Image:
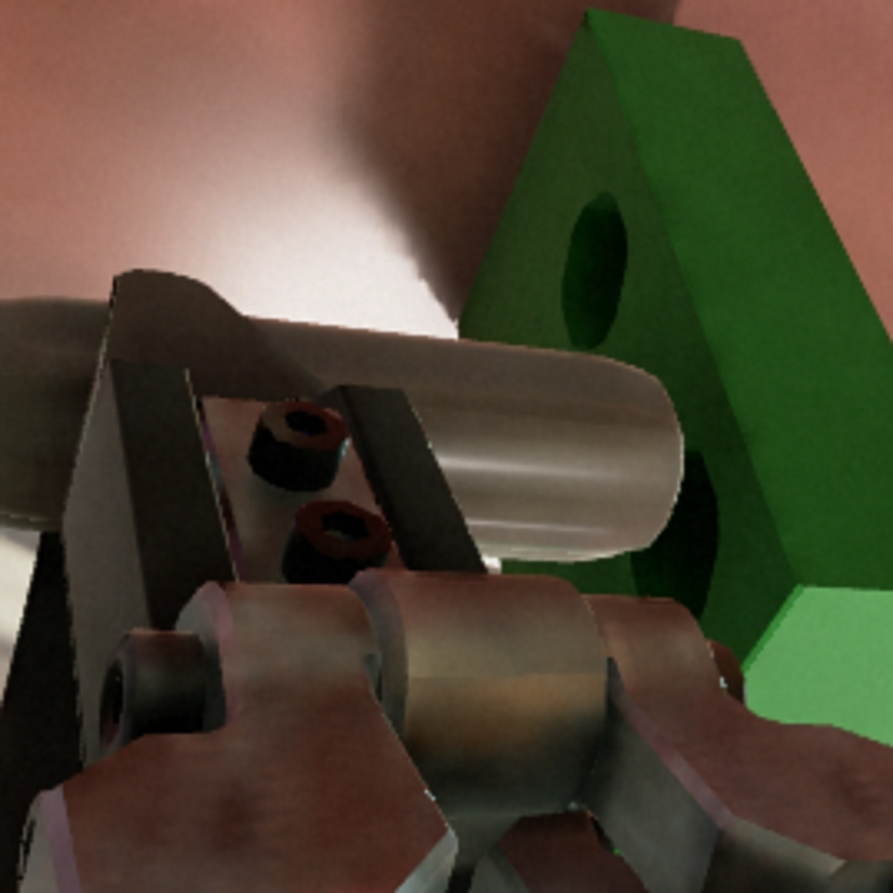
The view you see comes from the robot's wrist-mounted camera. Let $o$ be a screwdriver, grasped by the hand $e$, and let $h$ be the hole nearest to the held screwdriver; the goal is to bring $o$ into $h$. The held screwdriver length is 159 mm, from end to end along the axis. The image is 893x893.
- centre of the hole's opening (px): (672, 537)
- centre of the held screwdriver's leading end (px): (654, 463)
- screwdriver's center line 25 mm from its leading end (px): (430, 443)
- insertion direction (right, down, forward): [0.92, 0.15, 0.37]
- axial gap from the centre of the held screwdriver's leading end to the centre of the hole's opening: 8 mm
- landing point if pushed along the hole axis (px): (722, 469)
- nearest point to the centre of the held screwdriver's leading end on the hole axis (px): (606, 532)
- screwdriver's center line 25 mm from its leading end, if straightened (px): (421, 443)

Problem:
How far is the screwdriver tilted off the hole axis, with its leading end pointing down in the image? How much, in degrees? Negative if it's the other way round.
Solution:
-0.2

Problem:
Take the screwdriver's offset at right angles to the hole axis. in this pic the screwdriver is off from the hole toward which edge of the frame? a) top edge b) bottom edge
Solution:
a

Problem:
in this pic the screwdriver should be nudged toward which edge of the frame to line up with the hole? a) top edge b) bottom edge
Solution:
b

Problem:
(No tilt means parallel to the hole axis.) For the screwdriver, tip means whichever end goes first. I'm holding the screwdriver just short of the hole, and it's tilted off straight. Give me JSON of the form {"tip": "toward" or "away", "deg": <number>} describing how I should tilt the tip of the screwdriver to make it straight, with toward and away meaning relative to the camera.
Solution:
{"tip": "toward", "deg": 5.8}

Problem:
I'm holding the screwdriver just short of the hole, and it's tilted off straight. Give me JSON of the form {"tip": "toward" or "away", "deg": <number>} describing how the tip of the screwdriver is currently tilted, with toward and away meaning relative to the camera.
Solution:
{"tip": "away", "deg": 5.8}

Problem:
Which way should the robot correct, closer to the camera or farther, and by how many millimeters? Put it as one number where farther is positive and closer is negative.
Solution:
+11 mm

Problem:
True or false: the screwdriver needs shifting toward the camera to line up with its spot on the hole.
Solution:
False
